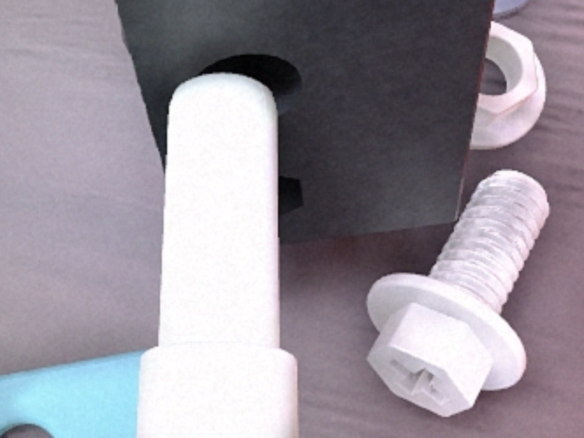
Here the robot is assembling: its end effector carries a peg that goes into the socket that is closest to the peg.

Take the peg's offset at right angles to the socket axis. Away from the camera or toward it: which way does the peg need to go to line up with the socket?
away
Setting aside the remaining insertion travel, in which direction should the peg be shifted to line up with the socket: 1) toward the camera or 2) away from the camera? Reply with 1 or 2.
2
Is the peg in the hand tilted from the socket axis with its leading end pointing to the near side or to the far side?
near side
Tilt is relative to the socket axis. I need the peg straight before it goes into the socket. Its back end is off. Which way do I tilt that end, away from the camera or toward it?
Toward the camera.
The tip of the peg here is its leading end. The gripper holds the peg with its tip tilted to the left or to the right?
The tip is tilted to the right.
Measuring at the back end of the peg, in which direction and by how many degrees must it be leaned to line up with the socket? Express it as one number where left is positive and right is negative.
-7°
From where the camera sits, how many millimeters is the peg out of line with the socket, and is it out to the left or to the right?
3 mm, to the left
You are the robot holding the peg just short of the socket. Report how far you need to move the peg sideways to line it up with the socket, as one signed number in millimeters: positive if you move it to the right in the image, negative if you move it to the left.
+3 mm
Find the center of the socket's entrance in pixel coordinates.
(246, 91)
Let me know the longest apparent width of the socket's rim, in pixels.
113
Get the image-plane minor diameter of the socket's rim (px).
70
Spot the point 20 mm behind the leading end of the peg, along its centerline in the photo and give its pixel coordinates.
(220, 232)
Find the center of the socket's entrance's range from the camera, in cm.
13.0 cm
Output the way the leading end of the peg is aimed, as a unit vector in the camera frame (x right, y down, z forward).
[0.02, -0.91, 0.42]
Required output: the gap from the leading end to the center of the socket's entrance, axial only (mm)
2
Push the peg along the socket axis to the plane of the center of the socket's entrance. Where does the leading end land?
(221, 81)
